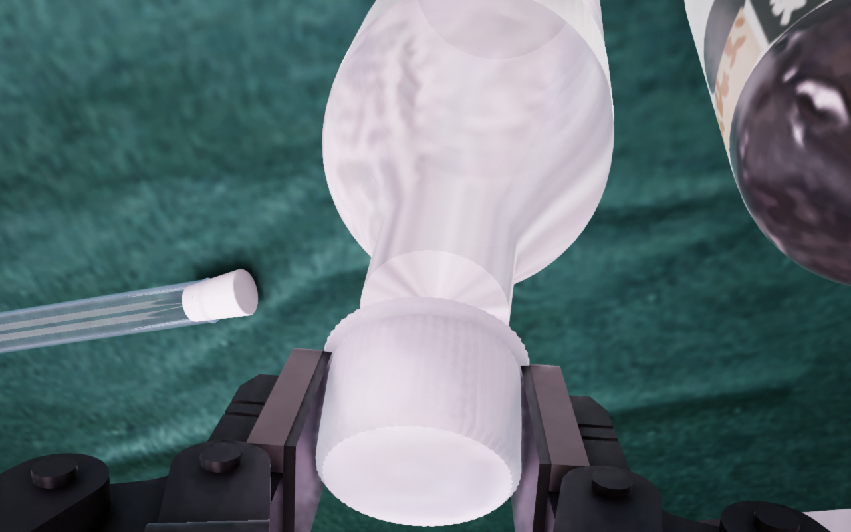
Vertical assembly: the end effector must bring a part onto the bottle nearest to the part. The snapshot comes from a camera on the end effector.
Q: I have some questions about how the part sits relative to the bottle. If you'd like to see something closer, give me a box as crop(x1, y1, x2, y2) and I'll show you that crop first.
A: crop(280, 180, 600, 500)
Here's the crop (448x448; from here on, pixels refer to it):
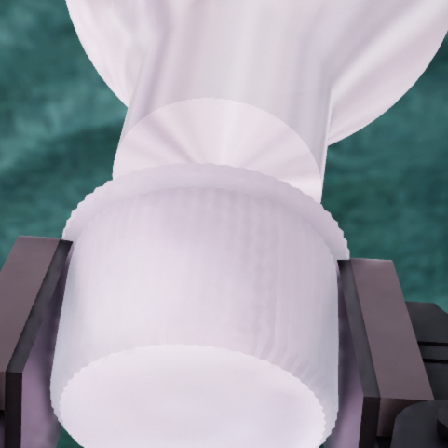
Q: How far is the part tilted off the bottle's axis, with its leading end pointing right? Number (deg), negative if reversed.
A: -5
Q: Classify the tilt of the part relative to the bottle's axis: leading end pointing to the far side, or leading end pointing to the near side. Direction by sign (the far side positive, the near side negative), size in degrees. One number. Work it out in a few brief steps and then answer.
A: Leading end at [205, 258]
20 mm back along its center line: [193, 403]
If it were straight, that would be at [182, 379]
The difference has a component of 24.7 px to the far side
At about 6.41 px/mm, that's 24.7 / 6.41 = 3.9 mm
Its rear end leans asin(3.9 / 20) = 11° that way, so its leading end points to the near side
Answer: -11
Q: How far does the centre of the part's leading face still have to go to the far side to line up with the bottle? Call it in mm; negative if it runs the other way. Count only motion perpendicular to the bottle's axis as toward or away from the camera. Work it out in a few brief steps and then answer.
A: Leading end at [205, 258], bottle at [216, 187]
Gap along the axis ≈ 8.0 mm
Pushed straight on, it lands at [212, 216]
Its miss has a component of 29.2 px to the far side
Scale that way ≈ 6.28 px/mm
Offset = 29.2 / 6.28 = 4.6 mm
Answer: -4.6
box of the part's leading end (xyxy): [61, 162, 349, 340]
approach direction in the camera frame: [0.12, -0.56, 0.82]
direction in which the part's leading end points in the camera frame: [0.07, -0.72, 0.69]
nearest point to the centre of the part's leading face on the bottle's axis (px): [208, 228]
